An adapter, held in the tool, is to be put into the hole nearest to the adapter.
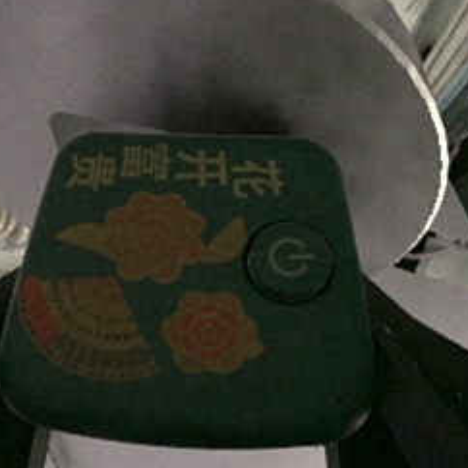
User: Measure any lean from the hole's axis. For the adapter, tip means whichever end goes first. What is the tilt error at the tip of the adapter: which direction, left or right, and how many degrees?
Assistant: Left, 10°

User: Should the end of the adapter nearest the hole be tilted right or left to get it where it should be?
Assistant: right

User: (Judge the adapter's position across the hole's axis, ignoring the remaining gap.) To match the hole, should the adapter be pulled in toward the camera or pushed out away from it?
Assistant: Pushed out

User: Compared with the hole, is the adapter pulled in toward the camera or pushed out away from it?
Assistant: Pulled in

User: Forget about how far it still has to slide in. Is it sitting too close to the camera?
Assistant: Yes

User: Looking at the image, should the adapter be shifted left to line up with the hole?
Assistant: Yes

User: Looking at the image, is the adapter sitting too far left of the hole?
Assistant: No
